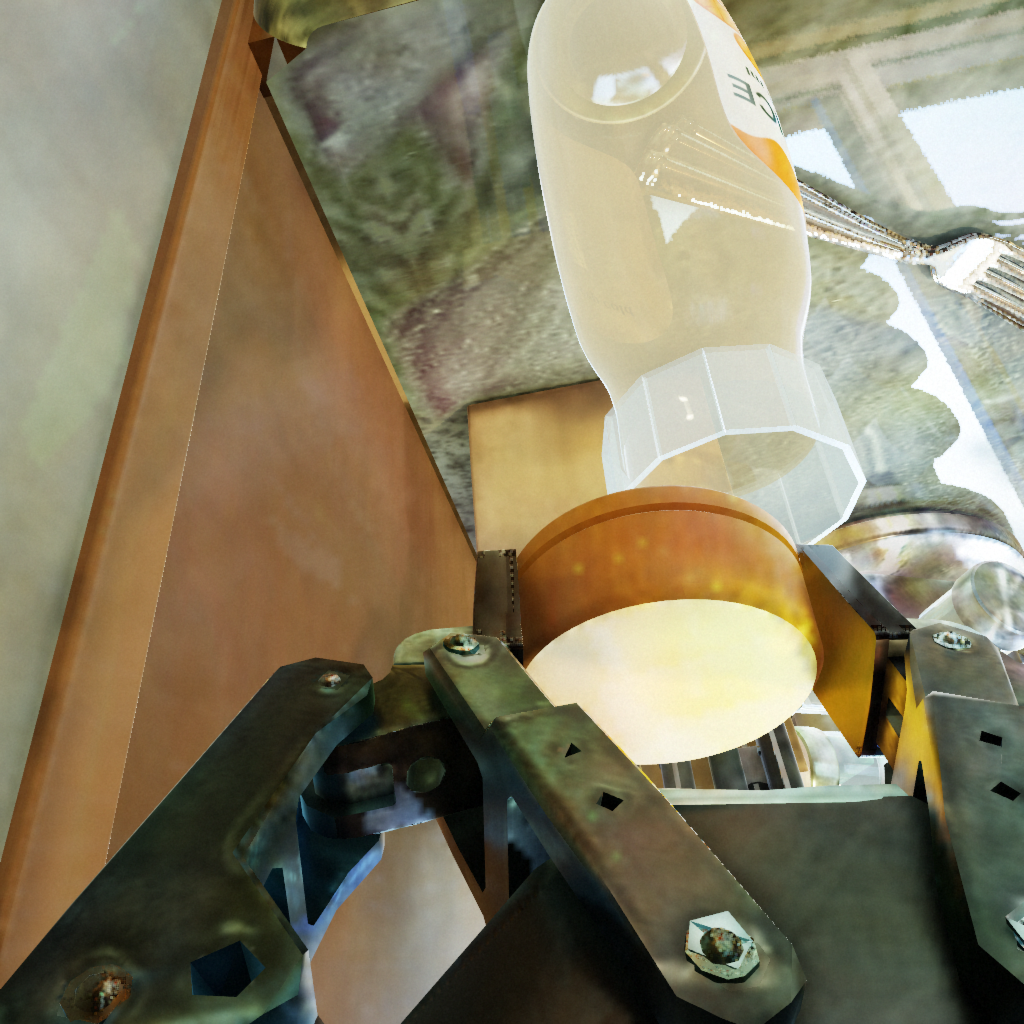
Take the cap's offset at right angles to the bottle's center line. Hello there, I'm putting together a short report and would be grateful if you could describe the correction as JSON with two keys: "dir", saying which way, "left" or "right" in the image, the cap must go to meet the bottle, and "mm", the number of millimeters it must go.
{"dir": "right", "mm": 19}
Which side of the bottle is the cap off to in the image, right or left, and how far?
Left, 19 mm
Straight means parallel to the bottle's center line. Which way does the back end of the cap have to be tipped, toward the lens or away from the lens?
Away from the lens
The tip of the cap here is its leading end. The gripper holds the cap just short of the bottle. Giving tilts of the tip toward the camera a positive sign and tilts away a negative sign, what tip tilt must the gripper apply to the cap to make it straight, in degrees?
+10°
